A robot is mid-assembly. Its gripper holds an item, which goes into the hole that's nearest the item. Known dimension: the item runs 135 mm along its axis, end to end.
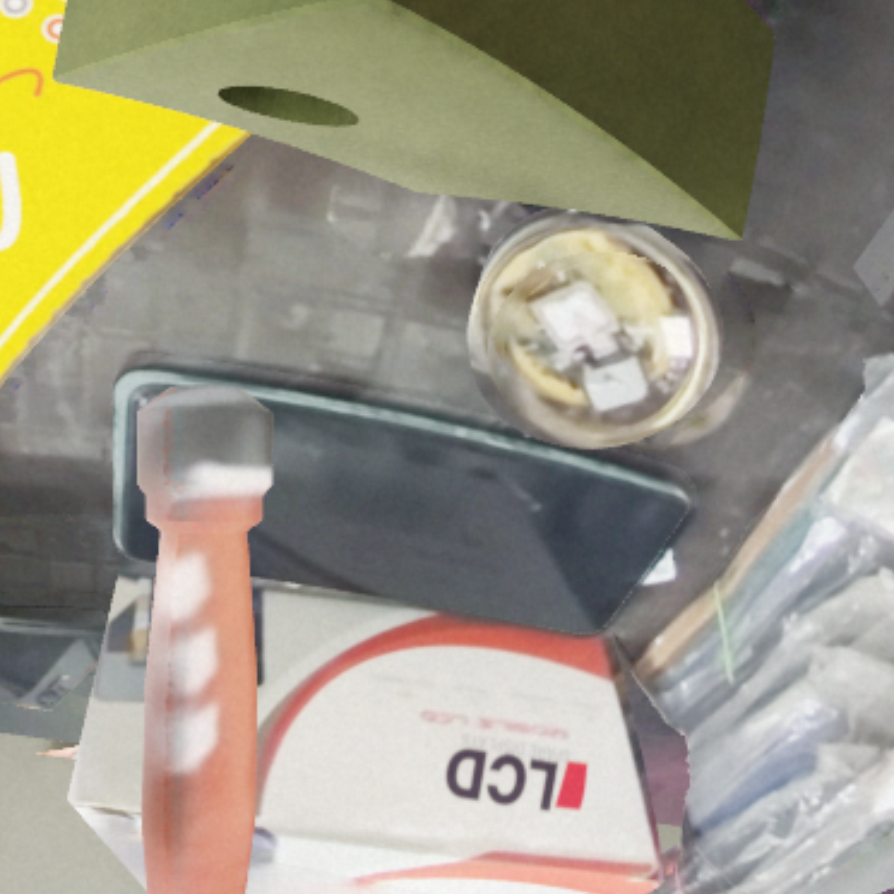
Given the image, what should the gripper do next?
Swing the item's rear end 10 degrees left and 11 degrees to the far side, pivoting on its leading end. Shift the item 3.2 mm right and 3.6 mm to the far side. Then guide it straight in.
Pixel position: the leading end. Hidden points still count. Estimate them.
(206,388)
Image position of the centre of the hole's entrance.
(288,106)
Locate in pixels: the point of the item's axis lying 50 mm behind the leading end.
(197,810)
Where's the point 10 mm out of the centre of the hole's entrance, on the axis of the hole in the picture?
(273,186)
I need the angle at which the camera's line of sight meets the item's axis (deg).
84 degrees
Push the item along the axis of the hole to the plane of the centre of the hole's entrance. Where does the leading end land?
(260,94)
